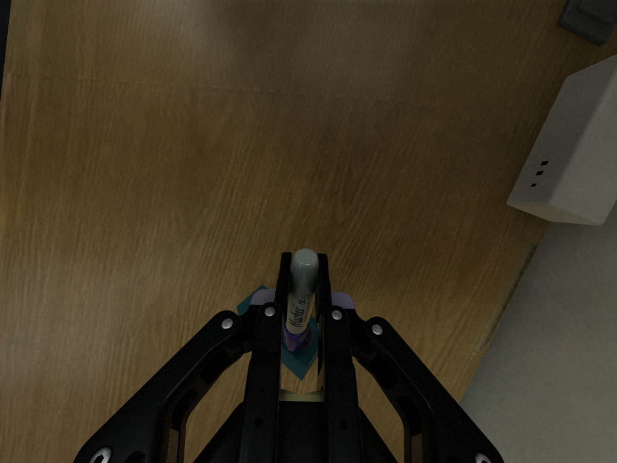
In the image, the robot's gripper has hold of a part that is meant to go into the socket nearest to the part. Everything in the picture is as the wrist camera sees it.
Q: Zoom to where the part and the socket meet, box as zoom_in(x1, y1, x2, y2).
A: zoom_in(230, 290, 340, 400)
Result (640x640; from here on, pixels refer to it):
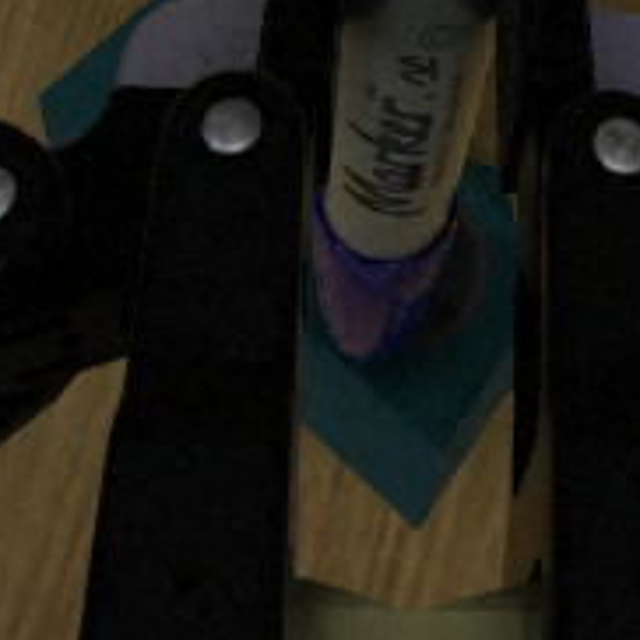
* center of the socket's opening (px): [409, 260]
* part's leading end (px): [370, 312]
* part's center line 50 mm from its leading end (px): [389, 174]
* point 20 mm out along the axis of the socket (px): [419, 208]
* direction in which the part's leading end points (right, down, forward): [-0.10, 0.75, 0.65]
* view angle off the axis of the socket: 24°
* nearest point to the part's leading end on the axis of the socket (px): [413, 238]
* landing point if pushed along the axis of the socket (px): [366, 333]
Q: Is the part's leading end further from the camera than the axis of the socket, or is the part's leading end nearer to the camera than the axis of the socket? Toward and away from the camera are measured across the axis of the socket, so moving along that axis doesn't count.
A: nearer
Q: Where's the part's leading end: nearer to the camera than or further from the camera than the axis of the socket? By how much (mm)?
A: nearer, 13.5 mm
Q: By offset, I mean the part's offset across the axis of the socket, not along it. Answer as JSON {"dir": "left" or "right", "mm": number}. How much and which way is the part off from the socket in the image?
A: {"dir": "left", "mm": 5.4}
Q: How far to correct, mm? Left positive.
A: -5.4 mm
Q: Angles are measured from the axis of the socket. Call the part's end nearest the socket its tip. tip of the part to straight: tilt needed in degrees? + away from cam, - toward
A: -2°
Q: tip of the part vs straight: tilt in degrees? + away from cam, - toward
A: +2°
